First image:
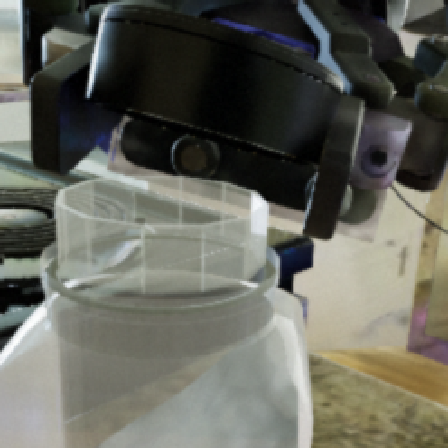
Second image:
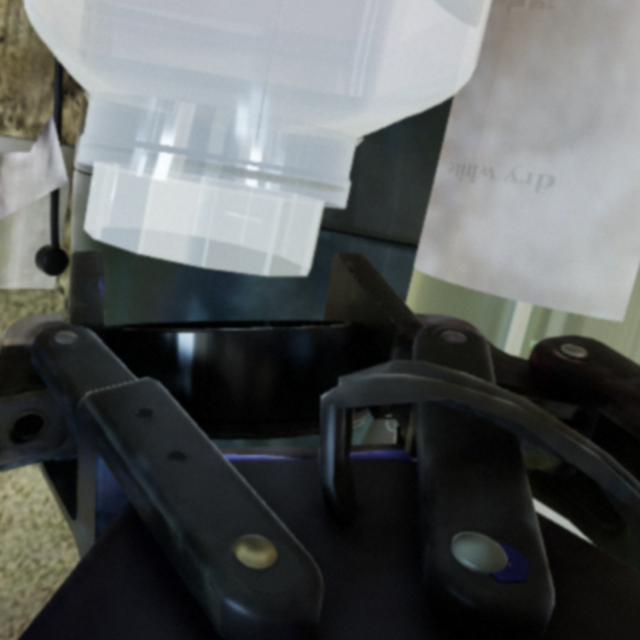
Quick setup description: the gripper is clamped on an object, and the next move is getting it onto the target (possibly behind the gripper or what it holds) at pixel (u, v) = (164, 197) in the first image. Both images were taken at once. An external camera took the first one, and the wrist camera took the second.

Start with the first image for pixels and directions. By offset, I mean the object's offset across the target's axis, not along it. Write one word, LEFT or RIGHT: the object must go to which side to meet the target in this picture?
LEFT
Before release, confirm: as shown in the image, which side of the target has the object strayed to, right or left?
Right
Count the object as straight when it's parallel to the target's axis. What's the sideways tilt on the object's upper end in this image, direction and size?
Right, 13°
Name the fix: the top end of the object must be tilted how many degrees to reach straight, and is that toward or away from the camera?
11 degrees toward the camera
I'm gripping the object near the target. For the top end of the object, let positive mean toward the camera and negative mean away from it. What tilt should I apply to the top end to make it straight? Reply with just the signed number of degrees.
11
